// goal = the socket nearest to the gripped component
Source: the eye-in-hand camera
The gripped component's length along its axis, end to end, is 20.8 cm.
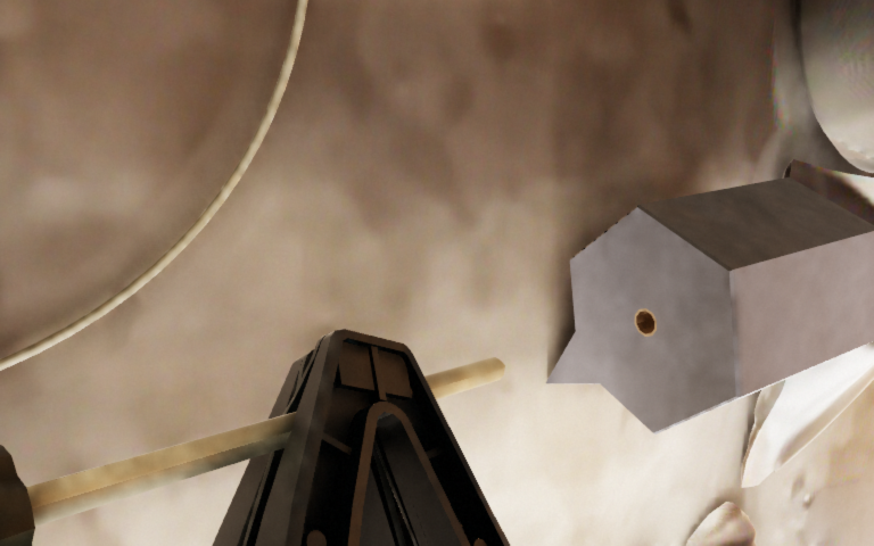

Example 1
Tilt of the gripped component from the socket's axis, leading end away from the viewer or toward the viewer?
away

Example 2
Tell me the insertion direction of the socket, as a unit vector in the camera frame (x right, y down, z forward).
[0.81, -0.17, 0.56]

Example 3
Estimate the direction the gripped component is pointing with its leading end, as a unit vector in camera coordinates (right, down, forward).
[0.65, -0.09, 0.75]

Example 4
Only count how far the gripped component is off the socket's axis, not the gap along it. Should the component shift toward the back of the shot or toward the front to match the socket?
Toward the back

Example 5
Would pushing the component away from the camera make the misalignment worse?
No

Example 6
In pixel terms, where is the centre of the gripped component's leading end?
x=505, y=365

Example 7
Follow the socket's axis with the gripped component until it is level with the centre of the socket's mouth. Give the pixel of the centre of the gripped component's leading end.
x=660, y=318

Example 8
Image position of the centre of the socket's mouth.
x=645, y=322

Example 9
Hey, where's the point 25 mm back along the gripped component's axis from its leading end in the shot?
x=402, y=395

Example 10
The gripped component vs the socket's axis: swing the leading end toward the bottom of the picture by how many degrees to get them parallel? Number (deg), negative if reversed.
0
